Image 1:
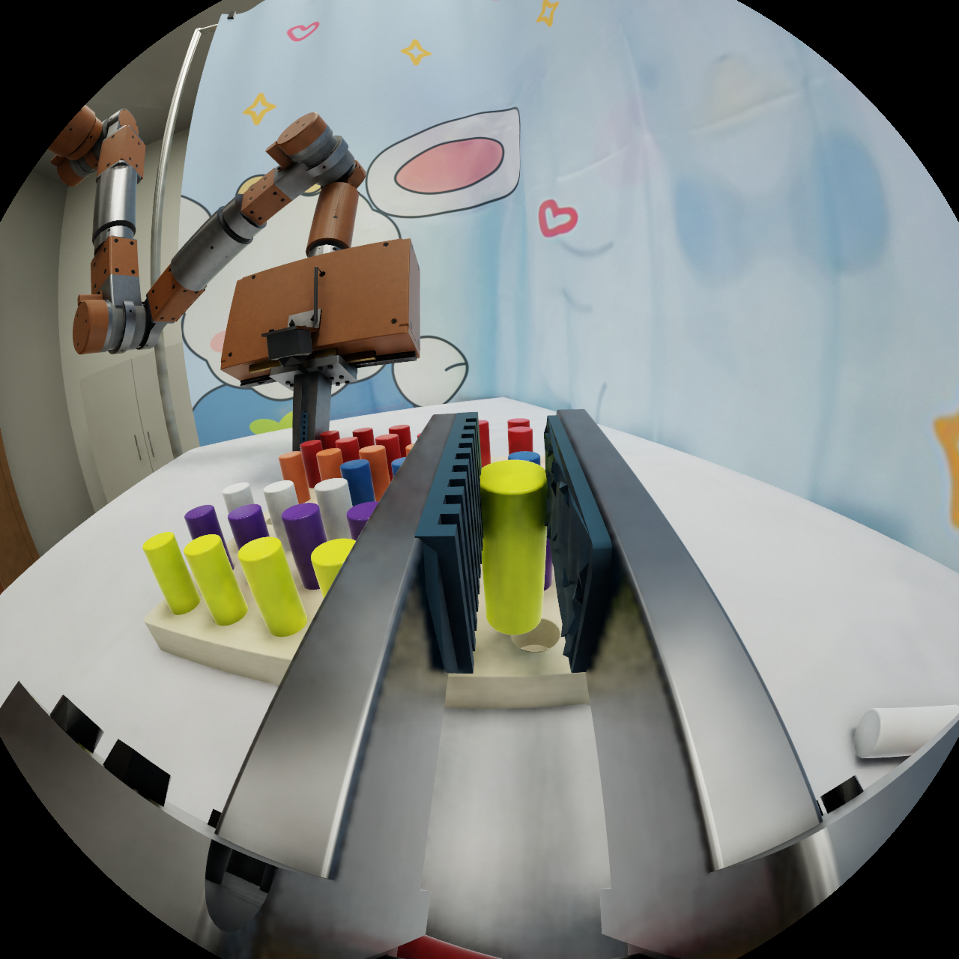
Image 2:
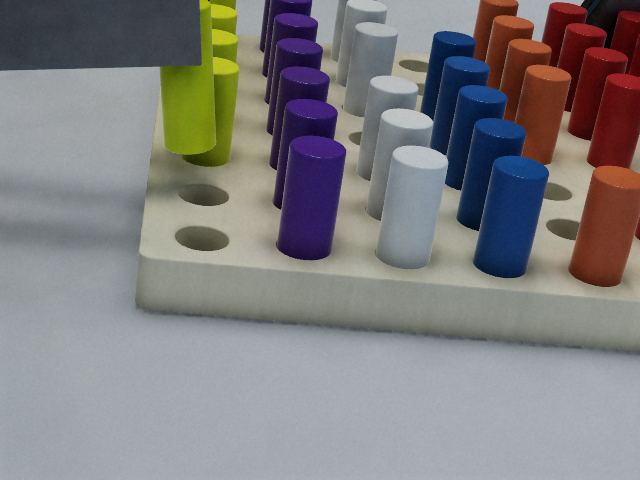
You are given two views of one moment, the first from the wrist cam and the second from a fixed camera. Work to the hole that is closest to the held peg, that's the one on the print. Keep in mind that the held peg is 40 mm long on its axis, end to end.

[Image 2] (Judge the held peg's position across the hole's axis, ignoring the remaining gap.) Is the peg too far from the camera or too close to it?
Too far from the camera, by 6 mm.
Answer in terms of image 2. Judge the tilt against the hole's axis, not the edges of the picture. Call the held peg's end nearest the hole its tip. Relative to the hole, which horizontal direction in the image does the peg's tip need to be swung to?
Left
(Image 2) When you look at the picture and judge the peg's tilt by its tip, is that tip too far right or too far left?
The tip is too far right.
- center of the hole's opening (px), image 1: [535, 633]
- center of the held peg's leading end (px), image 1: [514, 614]
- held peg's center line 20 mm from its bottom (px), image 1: [513, 555]
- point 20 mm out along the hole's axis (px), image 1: [536, 577]
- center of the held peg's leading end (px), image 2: [190, 144]
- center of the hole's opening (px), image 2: [203, 194]
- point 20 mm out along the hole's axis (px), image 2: [210, 127]
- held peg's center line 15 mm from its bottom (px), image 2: [187, 93]
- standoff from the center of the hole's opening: 12 mm
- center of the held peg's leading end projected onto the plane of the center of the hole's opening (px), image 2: [186, 183]
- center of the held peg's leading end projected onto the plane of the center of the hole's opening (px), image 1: [514, 646]
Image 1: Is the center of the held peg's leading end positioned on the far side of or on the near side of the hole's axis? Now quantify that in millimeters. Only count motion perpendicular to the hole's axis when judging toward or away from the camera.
5 mm to the near side
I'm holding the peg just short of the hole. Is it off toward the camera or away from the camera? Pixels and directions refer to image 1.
It's off toward the camera.
